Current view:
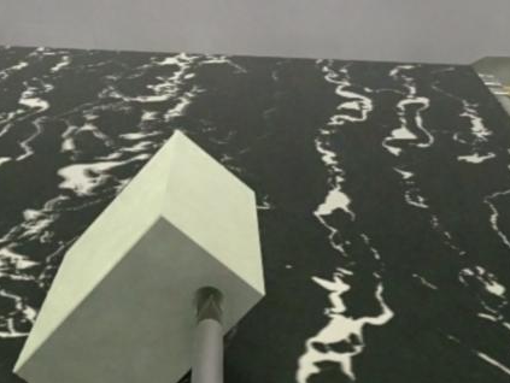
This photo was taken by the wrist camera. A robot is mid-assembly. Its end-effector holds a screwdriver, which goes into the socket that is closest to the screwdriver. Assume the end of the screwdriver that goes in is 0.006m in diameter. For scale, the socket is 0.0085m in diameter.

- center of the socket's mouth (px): (207, 301)
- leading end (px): (210, 297)
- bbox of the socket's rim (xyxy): [190, 286, 225, 317]
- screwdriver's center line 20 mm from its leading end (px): (208, 341)
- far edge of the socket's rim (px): (207, 317)
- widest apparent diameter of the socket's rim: 35 px
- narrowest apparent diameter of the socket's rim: 31 px
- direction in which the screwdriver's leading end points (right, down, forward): [-0.01, -0.13, 0.99]
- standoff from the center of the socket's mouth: 1.8 mm
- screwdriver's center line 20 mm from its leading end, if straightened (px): (208, 352)
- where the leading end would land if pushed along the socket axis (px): (210, 293)
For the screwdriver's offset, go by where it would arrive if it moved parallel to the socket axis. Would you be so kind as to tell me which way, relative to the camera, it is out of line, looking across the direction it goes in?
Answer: Toward the camera
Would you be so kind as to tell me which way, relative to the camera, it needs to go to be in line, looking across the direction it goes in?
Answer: Away from the camera
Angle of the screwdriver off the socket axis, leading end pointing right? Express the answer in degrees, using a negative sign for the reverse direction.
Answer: 0
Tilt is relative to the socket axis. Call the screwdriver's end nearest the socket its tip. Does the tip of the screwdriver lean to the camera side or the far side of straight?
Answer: It leans to the far side, by 7°.
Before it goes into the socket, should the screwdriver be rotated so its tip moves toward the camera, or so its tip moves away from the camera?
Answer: It should be rotated so its tip moves toward the camera.
